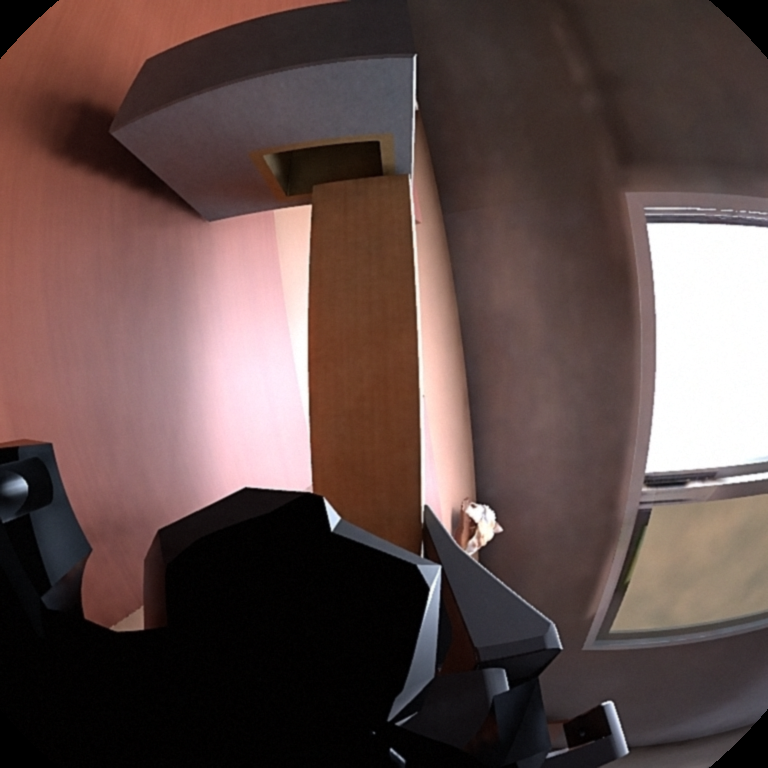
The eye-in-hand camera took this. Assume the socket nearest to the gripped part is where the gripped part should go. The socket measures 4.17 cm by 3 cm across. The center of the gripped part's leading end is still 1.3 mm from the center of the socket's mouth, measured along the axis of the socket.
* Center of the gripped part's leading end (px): (366, 195)
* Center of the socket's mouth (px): (327, 170)
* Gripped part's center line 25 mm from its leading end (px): (366, 246)
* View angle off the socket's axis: 52°
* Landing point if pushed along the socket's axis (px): (366, 192)
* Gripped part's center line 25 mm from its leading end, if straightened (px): (366, 246)
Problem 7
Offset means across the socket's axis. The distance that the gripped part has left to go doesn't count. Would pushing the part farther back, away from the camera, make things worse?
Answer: Yes
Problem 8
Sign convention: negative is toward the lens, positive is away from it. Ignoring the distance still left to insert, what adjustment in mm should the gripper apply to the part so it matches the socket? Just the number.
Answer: -16.3
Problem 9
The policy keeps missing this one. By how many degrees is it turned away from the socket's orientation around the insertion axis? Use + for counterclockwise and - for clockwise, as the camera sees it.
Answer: 5°
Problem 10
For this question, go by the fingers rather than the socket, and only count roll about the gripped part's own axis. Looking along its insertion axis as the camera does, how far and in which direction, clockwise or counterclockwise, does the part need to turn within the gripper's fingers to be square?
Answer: It needs to turn 8° clockwise in the fingers.
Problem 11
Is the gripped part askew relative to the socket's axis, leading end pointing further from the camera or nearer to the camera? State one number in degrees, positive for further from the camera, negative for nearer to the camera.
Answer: 0
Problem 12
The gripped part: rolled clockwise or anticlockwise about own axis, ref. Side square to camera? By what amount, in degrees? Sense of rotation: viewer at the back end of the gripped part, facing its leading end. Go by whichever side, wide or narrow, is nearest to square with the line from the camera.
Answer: 10° anticlockwise
